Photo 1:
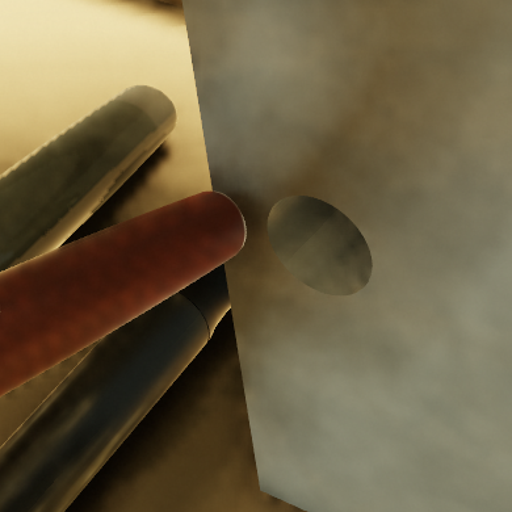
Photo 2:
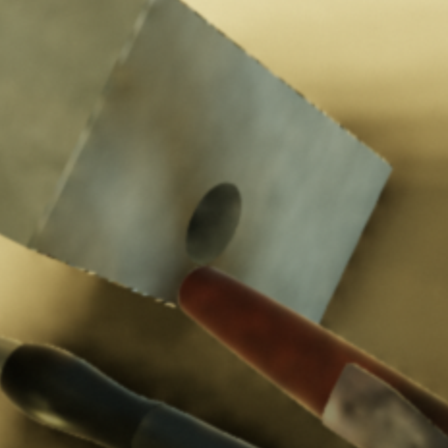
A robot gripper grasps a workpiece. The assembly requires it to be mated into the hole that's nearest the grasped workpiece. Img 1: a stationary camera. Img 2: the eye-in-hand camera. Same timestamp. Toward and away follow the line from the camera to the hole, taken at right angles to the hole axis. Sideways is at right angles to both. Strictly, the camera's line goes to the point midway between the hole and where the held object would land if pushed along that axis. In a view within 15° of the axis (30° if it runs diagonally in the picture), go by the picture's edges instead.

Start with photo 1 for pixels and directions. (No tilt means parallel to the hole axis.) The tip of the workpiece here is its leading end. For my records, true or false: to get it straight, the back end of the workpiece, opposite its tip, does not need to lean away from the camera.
False

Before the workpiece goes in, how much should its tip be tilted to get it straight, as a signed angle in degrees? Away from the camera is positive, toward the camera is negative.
-7°

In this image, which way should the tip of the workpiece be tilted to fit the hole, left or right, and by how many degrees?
Left, 12 degrees

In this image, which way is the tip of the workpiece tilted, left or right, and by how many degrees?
Right, 12 degrees

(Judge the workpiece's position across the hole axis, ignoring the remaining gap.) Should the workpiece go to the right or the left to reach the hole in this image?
The right

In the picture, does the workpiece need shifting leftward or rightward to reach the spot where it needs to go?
It needs shifting rightward.
